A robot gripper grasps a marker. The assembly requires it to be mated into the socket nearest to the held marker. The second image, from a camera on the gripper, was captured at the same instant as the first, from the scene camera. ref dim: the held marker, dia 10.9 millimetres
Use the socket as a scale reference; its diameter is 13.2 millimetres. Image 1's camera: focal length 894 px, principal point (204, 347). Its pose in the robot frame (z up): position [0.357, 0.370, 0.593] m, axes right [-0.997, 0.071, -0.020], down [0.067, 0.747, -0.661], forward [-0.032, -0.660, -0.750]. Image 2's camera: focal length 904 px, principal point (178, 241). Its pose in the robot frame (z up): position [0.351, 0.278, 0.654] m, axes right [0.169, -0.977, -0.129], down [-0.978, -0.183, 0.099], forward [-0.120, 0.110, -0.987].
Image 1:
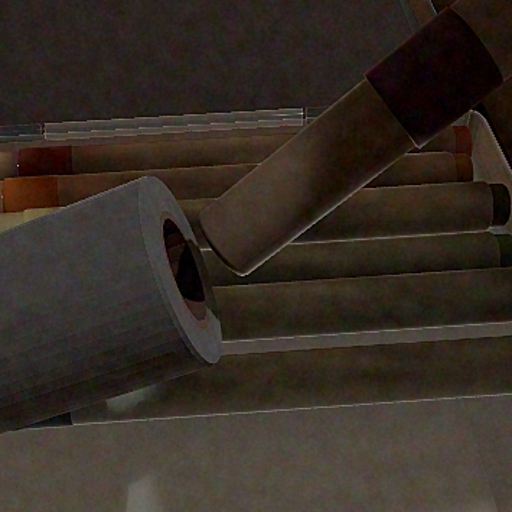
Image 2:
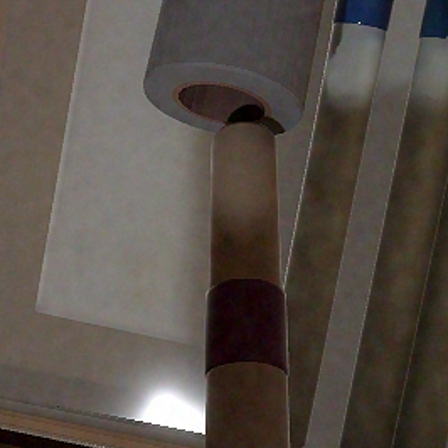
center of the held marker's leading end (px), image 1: (218, 247)
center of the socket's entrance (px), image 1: (185, 270)
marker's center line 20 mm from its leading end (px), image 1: (347, 146)
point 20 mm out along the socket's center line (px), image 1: (342, 215)
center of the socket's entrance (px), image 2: (221, 104)
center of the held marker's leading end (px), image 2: (243, 138)
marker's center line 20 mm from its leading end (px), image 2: (245, 255)
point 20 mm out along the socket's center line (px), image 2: (195, 230)
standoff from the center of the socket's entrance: 4.0 mm
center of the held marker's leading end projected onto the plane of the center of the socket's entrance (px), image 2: (248, 114)
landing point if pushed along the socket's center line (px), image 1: (189, 258)
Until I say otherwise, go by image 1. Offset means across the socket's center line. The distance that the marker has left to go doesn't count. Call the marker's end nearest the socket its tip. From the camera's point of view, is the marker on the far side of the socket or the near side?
The far side
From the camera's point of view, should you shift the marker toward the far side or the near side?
The near side
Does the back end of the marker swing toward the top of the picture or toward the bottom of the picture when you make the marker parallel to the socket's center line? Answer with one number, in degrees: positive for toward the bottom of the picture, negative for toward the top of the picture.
18
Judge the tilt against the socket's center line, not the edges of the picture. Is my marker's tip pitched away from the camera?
Yes.
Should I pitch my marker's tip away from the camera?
No.
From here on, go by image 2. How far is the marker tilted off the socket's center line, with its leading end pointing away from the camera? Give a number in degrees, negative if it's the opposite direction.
16
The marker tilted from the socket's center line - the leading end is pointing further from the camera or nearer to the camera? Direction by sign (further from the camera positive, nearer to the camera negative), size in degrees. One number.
16
